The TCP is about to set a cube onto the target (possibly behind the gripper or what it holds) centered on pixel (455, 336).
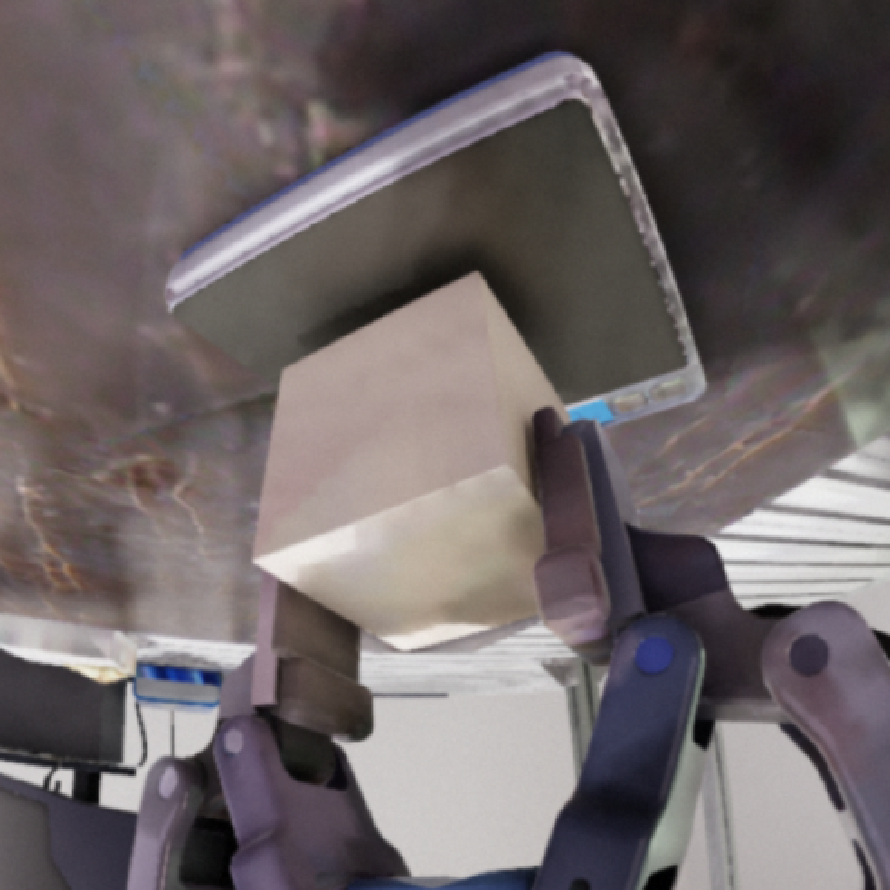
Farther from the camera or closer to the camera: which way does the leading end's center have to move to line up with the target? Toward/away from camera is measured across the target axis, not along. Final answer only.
closer
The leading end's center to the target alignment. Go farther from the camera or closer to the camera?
closer
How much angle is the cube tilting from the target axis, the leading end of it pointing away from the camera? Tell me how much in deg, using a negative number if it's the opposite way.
12
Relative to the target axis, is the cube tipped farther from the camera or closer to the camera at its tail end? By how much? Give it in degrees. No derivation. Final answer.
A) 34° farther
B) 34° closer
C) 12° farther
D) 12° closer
D
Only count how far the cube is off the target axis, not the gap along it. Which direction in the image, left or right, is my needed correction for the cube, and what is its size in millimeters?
Right, 6 mm
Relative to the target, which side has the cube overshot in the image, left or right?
Left
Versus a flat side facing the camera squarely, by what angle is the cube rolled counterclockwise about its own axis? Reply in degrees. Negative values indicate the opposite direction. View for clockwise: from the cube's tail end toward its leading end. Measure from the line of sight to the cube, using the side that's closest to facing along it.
28
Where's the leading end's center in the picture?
(432, 391)
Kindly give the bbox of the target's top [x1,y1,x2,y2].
[160, 91, 693, 466]
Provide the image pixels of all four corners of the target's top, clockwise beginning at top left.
(160, 310), (587, 91), (693, 368), (386, 466)
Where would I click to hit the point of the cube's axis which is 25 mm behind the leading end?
(437, 476)
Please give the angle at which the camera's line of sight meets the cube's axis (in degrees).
45
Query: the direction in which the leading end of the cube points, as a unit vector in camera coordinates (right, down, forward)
[-0.05, -0.75, 0.66]
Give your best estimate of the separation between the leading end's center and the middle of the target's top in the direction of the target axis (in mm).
12
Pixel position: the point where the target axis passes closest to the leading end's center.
(458, 376)
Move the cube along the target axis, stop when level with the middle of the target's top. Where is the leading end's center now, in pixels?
(430, 352)
